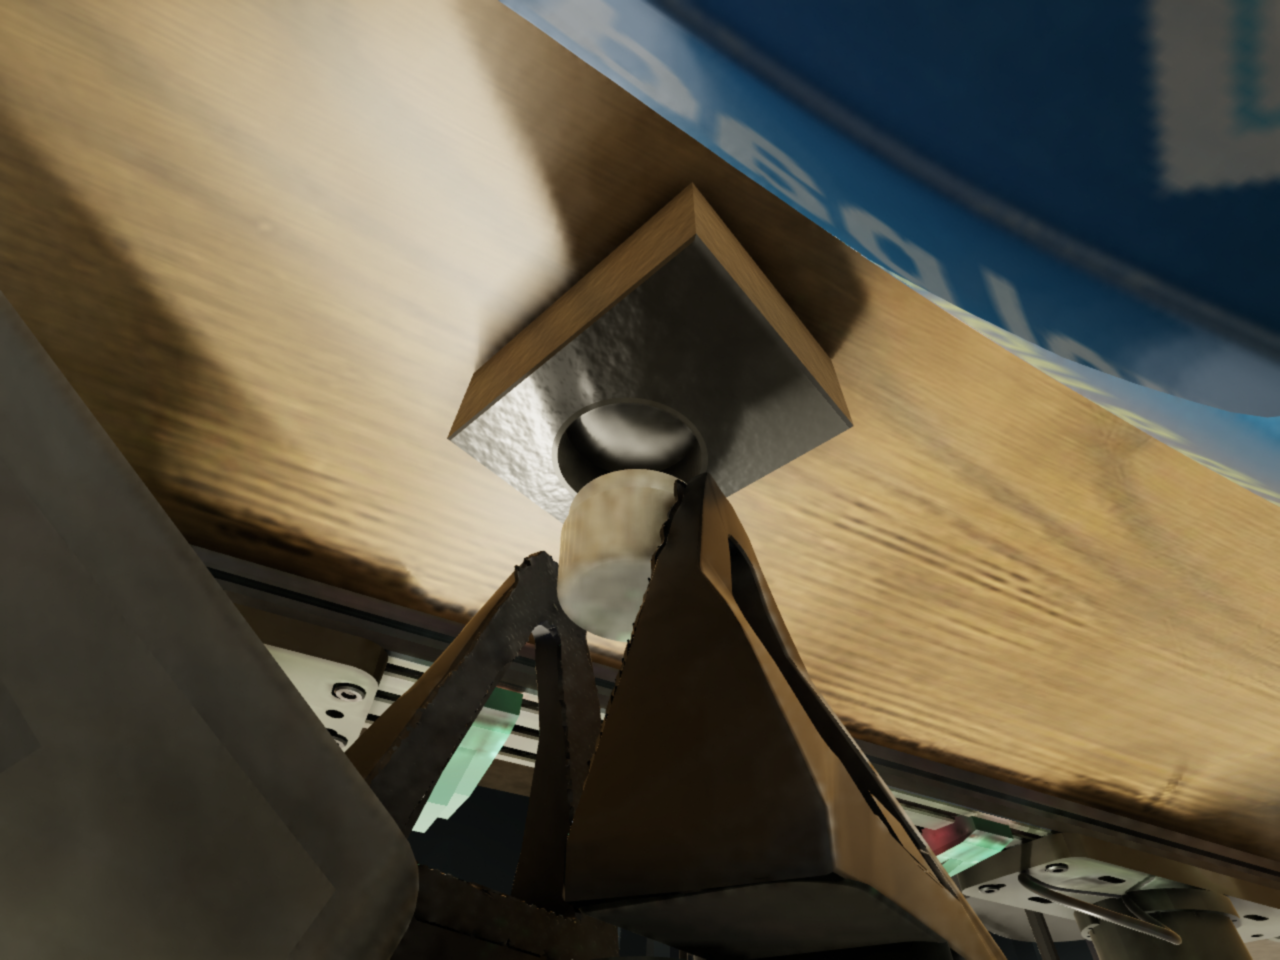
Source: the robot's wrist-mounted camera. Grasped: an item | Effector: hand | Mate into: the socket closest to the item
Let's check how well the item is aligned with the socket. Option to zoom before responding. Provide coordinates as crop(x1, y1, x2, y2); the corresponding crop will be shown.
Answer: crop(500, 330, 800, 630)
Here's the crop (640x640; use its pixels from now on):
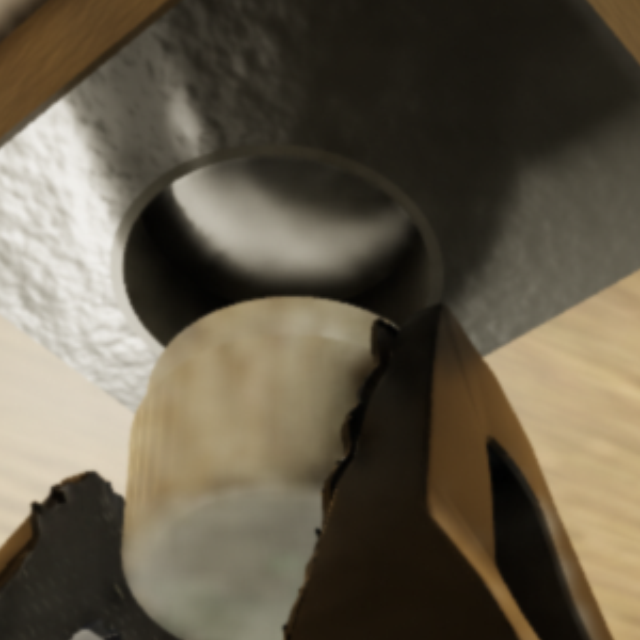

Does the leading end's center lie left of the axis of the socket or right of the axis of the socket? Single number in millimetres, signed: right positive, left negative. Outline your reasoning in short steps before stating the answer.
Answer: Leading end at (294, 403), socket at (276, 280)
Gap along the axis ≈ 12.5 mm
Pushed straight in, it lands at (299, 317)
Its miss has a component of 25.2 px right
Scale that way ≈ 9.66 px/mm
Offset = 25.2 / 9.66 = 2.6 mm
Final answer: 2.6

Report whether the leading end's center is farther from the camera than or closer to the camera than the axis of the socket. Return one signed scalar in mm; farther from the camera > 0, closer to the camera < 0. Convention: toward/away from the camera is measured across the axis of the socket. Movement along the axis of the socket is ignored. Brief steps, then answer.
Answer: Leading end at (294, 403), socket at (276, 280)
Gap along the axis ≈ 12.5 mm
Pushed straight in, it lands at (299, 317)
Its miss has a component of 35.4 px farther from the camera
Scale that way ≈ 7.17 px/mm
Offset = 35.4 / 7.17 = 4.9 mm
Final answer: 4.9

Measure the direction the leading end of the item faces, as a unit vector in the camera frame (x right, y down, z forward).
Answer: [0.03, -0.68, 0.73]

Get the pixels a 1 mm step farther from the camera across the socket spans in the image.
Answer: 7.3

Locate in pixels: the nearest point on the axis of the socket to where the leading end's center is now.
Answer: (270, 366)
